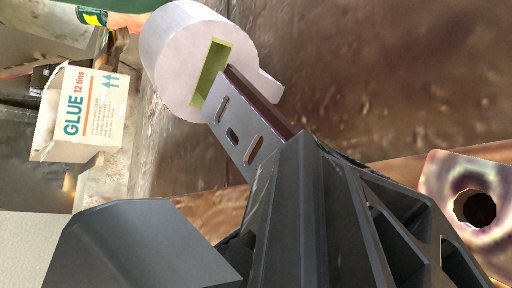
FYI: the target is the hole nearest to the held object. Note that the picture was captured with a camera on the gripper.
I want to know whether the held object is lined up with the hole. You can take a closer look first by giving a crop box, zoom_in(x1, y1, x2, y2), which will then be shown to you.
zoom_in(100, 0, 310, 210)
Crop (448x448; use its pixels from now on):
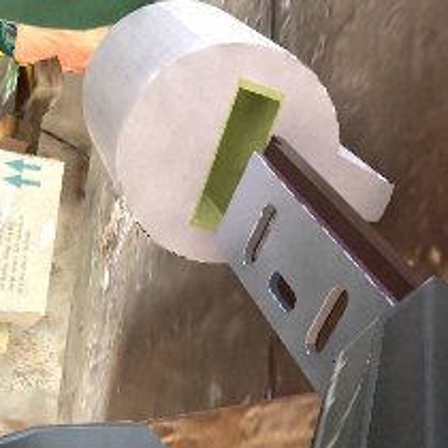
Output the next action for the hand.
Swing the held object's back end 3 deg left and 6 deg up in the image, pivoting on its leading end. Twist it 2 deg counterclockwise, as seen from its back end. Shift the held object 2 mm up in the image. Then push it straight in.
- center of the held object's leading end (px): (246, 190)
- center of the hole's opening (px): (235, 161)
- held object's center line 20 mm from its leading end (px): (293, 246)
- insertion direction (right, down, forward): [-0.42, -0.51, 0.75]
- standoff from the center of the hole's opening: 10 mm
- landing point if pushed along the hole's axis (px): (229, 169)
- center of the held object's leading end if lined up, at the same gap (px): (253, 180)
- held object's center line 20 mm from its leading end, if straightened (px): (287, 236)
